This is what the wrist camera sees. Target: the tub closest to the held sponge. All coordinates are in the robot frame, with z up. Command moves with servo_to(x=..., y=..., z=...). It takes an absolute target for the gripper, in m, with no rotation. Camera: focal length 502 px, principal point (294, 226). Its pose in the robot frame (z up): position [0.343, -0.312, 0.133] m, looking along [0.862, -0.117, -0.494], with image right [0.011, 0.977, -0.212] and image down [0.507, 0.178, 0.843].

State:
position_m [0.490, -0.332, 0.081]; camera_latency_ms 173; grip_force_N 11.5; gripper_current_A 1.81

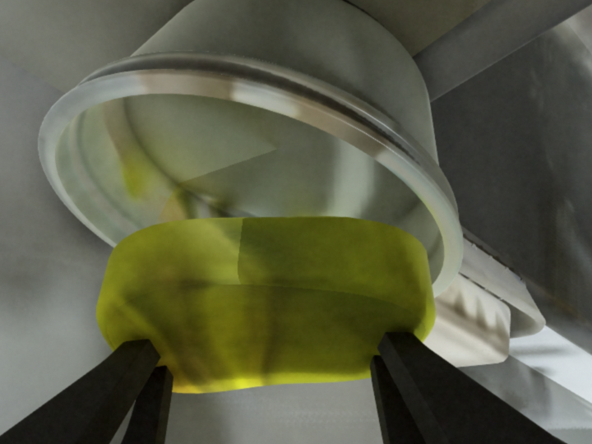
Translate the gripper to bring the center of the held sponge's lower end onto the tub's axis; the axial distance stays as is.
servo_to(x=0.491, y=-0.343, z=0.081)
